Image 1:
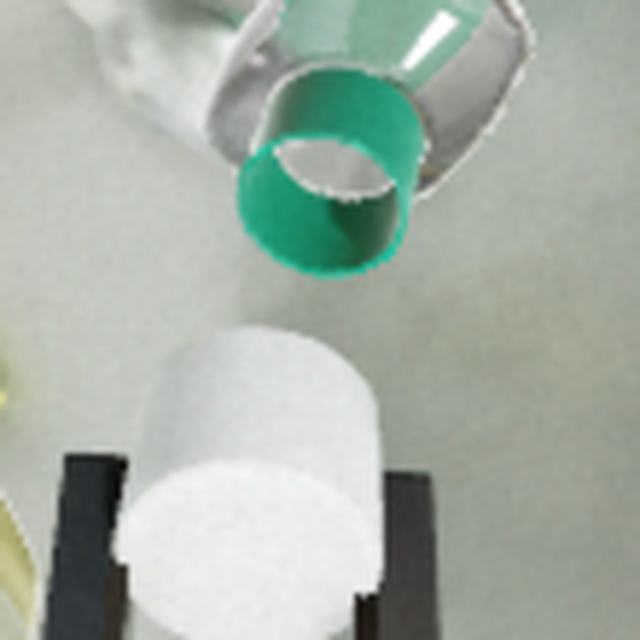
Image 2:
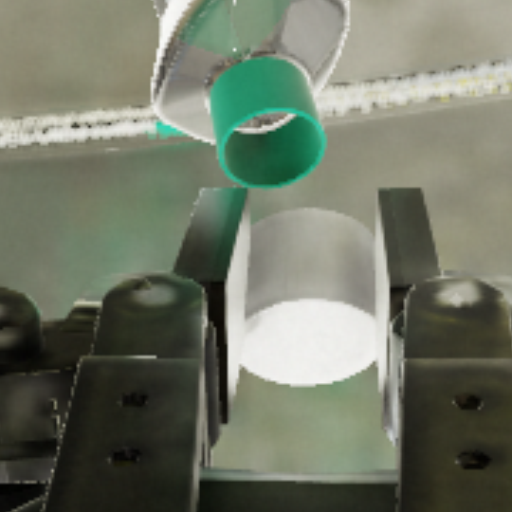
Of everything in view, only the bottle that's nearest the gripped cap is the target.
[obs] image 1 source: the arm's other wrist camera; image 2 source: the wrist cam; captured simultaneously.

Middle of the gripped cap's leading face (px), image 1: (257, 422)
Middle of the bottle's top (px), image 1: (320, 207)
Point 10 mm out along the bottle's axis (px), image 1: (304, 258)
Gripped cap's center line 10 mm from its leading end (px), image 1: (251, 497)
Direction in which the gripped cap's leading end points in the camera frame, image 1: [0.09, -0.49, 0.87]
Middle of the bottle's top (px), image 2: (272, 149)
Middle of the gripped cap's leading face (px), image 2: (305, 256)
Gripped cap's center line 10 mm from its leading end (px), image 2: (307, 304)
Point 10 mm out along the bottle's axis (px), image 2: (281, 186)
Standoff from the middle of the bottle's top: 31.4 mm
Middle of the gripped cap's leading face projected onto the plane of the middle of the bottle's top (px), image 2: (273, 132)
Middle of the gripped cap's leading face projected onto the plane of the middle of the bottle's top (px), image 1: (315, 237)

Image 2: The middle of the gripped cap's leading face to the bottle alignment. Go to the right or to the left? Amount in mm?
0.9 mm left

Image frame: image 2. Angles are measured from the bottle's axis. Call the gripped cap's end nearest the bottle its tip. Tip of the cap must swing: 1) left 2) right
1

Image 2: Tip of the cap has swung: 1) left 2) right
2

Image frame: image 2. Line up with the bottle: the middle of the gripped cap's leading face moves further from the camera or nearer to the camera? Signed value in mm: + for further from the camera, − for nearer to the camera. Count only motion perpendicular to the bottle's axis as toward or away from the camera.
4.3

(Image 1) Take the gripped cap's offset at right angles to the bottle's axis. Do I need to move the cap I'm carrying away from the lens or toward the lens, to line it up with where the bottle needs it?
I need to move it toward the lens.

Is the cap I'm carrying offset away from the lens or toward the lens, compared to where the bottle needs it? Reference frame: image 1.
It's offset away from the lens.
